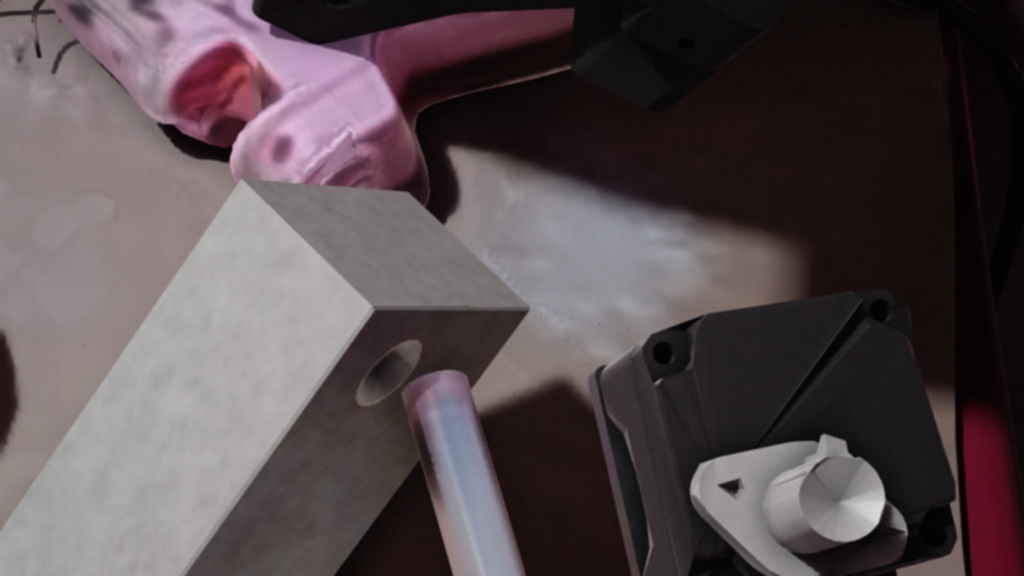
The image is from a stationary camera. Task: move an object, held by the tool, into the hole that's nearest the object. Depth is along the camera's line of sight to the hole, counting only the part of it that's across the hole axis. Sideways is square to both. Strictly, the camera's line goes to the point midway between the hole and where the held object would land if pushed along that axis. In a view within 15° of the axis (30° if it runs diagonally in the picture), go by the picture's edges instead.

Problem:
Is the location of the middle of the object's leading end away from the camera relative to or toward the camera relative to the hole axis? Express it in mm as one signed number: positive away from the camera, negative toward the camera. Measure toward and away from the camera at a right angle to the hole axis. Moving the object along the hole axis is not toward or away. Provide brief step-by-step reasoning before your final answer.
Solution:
Leading end at (434, 386), hole at (389, 373)
Gap along the axis ≈ 5.0 mm
Pushed straight in, it lands at (412, 364)
Its miss has a component of 10.3 px away from the camera
Scale that way ≈ 2.56 px/mm
Offset = 10.3 / 2.56 = 4.0 mm
Answer: 4.0

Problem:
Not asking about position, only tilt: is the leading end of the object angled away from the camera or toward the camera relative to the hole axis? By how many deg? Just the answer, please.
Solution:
Away, 7 degrees

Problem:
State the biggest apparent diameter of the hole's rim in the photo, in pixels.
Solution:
80 px

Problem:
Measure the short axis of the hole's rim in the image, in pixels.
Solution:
30 px

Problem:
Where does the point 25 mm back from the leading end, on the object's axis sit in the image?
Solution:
(478, 538)

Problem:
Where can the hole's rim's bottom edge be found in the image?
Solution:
(361, 401)

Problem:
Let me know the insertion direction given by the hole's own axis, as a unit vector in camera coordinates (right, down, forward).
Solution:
[-0.68, -0.64, 0.37]

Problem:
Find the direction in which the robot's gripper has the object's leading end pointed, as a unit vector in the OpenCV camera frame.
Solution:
[-0.27, -0.85, 0.45]

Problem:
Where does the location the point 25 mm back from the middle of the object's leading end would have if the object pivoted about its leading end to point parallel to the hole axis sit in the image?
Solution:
(549, 499)
